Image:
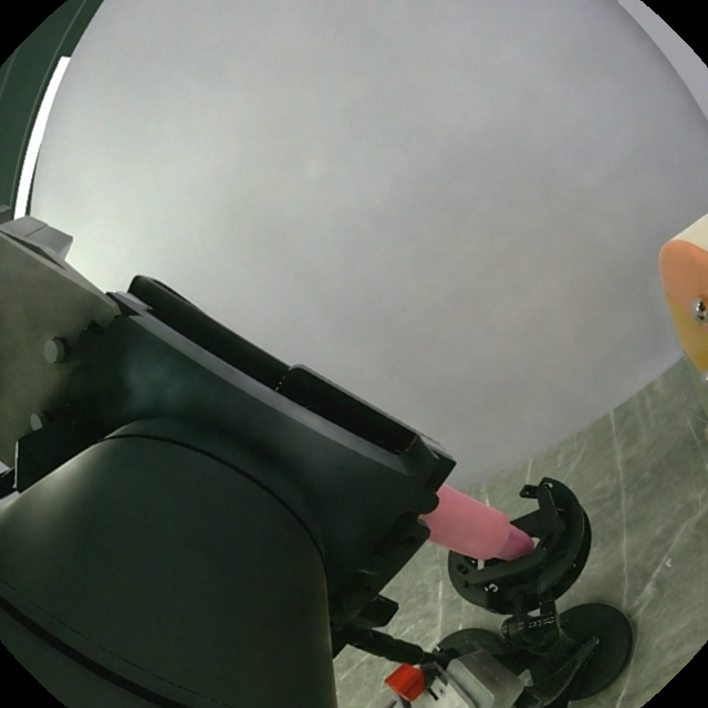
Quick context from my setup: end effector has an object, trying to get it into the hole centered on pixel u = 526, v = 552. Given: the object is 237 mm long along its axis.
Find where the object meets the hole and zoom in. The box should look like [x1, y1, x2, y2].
[440, 470, 590, 620]
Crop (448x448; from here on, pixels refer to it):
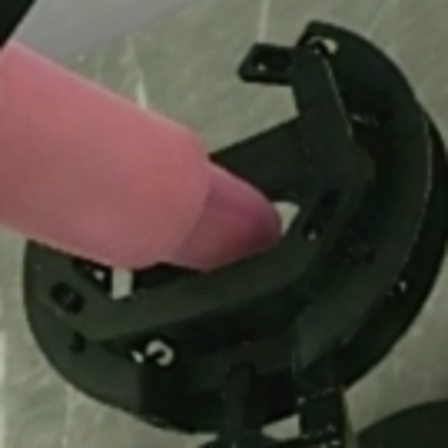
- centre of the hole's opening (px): (258, 246)
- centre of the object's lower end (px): (255, 238)
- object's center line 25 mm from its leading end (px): (185, 211)
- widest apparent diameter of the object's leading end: 75 px
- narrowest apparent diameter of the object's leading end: 51 px
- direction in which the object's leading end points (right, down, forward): [0.85, 0.52, 0.06]
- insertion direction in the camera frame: [0.68, 0.71, 0.16]
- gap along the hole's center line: 27.9 mm
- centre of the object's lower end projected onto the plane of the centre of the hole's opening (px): (296, 276)

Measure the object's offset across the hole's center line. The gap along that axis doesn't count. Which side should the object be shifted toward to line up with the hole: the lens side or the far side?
the far side

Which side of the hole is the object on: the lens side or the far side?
the lens side

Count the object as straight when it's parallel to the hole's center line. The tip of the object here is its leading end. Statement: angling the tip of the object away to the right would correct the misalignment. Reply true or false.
false

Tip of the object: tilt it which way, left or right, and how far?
14° to the left

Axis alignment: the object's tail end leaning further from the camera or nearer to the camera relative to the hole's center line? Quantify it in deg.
7° further

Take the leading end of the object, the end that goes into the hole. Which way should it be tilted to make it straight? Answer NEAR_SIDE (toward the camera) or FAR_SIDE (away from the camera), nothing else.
FAR_SIDE
